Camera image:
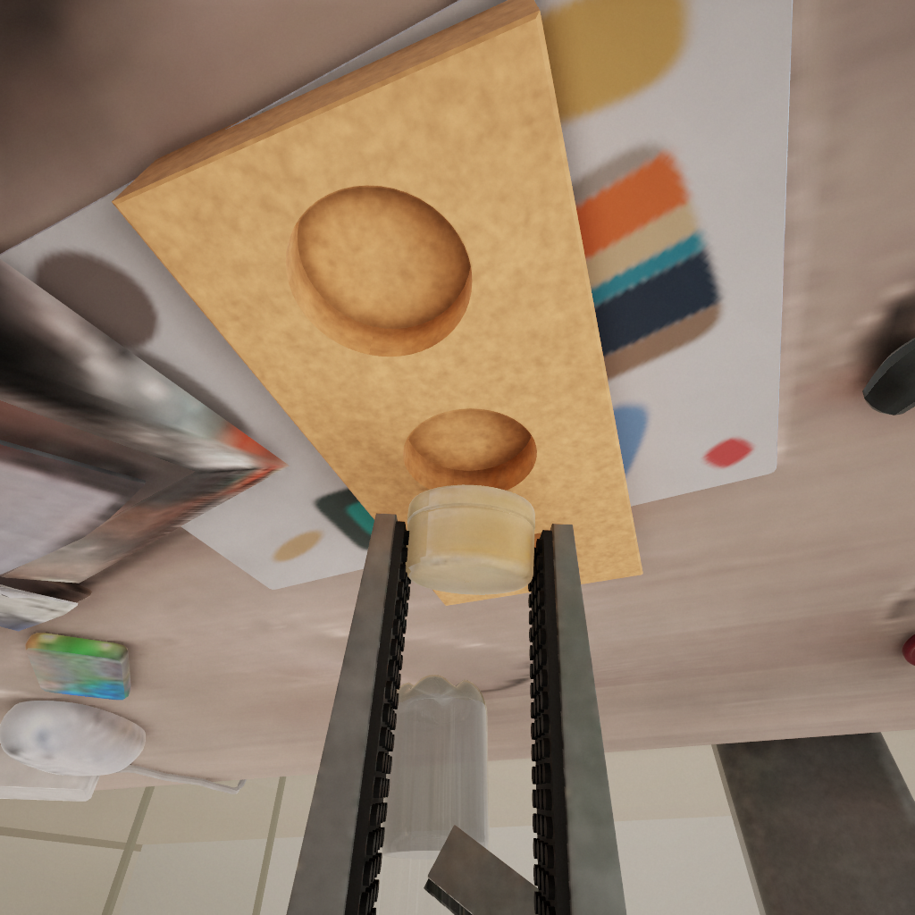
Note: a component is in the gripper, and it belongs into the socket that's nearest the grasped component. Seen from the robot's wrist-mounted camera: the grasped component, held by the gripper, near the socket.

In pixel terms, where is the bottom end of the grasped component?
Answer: [471, 510]
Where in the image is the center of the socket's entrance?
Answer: [469, 457]
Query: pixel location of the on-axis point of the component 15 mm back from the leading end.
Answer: [468, 571]
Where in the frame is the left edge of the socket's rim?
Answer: [403, 458]
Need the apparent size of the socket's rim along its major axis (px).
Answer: 134 px
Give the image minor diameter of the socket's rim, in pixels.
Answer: 89 px
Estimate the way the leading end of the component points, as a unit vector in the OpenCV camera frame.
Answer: [0.05, -0.88, 0.47]
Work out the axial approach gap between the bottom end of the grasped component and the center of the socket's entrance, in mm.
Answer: 16.9 mm
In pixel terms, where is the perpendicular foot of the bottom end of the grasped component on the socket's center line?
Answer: [470, 510]
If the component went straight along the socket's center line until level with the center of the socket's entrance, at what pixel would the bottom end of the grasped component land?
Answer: [470, 457]
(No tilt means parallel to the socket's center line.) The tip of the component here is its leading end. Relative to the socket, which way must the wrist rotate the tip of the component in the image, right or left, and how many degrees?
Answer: Left, 3 degrees
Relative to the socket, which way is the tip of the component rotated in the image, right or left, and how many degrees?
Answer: Right, 3 degrees
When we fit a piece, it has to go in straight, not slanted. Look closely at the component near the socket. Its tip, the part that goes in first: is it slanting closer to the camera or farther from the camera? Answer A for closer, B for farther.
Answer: A
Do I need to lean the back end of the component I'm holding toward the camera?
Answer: Yes.
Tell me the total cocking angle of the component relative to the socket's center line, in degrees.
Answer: 14 degrees
